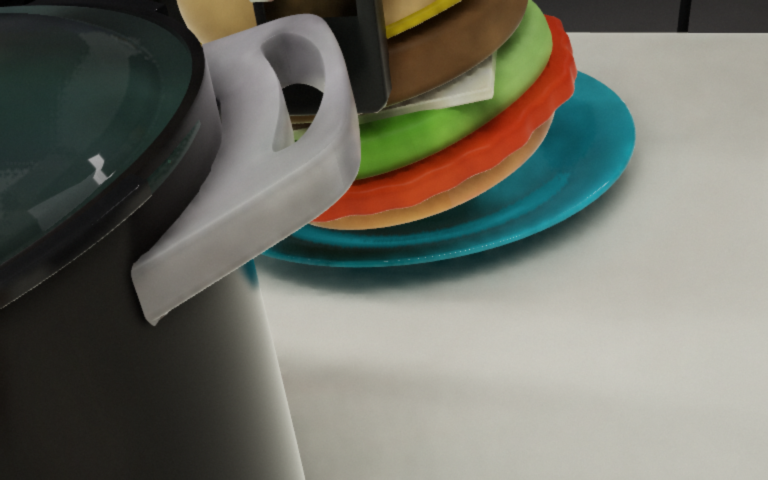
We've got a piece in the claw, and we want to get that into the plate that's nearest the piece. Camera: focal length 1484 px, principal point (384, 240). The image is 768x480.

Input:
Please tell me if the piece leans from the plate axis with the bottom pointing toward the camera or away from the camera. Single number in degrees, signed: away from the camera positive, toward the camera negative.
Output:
4

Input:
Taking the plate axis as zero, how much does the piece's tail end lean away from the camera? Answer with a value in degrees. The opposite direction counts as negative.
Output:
-4

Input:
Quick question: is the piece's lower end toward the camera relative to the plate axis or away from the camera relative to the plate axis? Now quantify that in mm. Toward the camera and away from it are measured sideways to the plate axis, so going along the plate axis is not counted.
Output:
toward, 16.4 mm

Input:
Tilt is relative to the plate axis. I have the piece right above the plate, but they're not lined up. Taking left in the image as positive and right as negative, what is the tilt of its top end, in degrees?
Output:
7°
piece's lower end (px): (414, 151)
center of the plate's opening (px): (415, 151)
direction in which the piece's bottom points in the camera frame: [0.30, 0.80, 0.53]
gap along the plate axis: 8.0 mm
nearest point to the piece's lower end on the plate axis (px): (409, 120)
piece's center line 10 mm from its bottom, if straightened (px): (405, 109)
